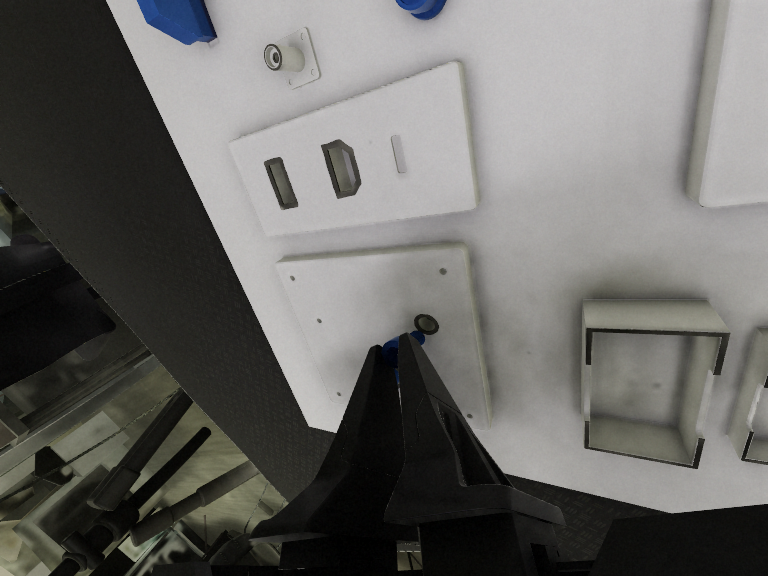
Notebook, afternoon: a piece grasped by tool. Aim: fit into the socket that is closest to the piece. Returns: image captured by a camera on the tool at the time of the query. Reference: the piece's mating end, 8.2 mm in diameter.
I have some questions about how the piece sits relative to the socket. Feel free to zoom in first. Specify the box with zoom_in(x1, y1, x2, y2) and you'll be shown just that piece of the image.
zoom_in(350, 300, 460, 410)
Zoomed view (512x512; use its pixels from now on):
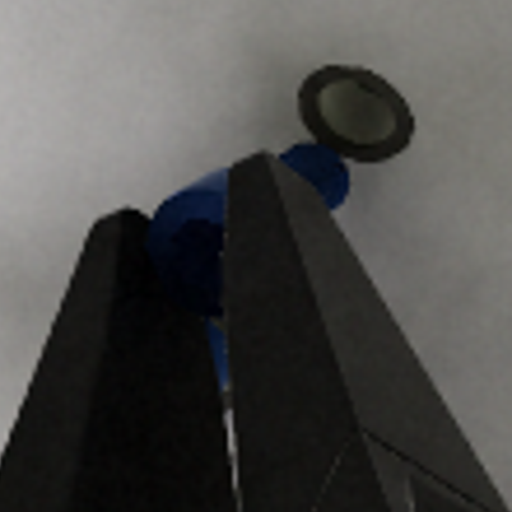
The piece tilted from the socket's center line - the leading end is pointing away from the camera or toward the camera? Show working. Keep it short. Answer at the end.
Leading end at (315, 177)
20 mm back along its center line: (240, 229)
If it were straight, that would be at (249, 295)
The difference has a component of 41.9 px toward the camera
At about 6.94 px/mm, that's 41.9 / 6.94 = 6.0 mm
Its tail end leans asin(6.0 / 20) = 17° that way, so its leading end points away from the camera
So: away
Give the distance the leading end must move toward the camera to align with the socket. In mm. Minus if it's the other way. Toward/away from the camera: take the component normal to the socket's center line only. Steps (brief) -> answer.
Leading end at (315, 177), socket at (354, 114)
Gap along the axis ≈ 2.0 mm
Pushed straight in, it lands at (321, 166)
Its miss has a component of 61.1 px away from the camera
Scale that way ≈ 6.85 px/mm
Offset = 61.1 / 6.85 = 8.9 mm
So: 8.9
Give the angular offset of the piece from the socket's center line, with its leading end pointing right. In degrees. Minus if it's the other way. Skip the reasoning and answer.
11
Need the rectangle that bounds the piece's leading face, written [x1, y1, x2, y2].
[281, 140, 350, 213]
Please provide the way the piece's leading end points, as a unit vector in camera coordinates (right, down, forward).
[0.46, -0.13, 0.88]
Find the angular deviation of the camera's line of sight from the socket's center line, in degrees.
40°
